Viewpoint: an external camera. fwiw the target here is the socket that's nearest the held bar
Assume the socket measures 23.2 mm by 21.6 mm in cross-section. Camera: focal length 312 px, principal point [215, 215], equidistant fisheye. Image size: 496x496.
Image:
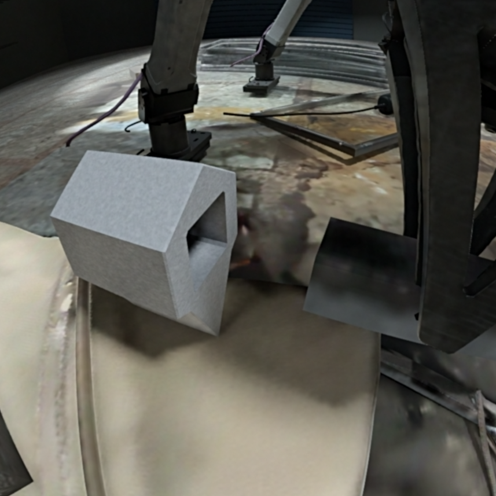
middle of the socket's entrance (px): [209, 240]
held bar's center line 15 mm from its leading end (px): [368, 277]
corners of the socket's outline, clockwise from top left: [224, 188], [227, 246], [194, 294], [185, 233]
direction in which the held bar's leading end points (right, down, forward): [-0.88, -0.24, 0.41]
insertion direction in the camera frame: [-0.90, -0.19, 0.39]
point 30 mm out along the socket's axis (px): [314, 265]
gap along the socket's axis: 30.5 mm
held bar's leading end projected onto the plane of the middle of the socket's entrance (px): [219, 239]
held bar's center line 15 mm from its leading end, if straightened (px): [368, 274]

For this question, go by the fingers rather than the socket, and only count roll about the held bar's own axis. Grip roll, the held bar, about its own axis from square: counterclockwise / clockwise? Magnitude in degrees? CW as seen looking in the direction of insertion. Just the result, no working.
21.2° counterclockwise

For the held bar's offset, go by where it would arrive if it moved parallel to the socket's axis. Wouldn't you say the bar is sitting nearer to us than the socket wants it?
No

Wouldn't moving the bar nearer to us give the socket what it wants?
Yes

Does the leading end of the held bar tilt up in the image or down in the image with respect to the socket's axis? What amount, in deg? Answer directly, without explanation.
2.9° up

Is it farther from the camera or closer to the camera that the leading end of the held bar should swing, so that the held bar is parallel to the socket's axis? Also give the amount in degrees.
1.4° closer
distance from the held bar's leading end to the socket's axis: 6.9 mm
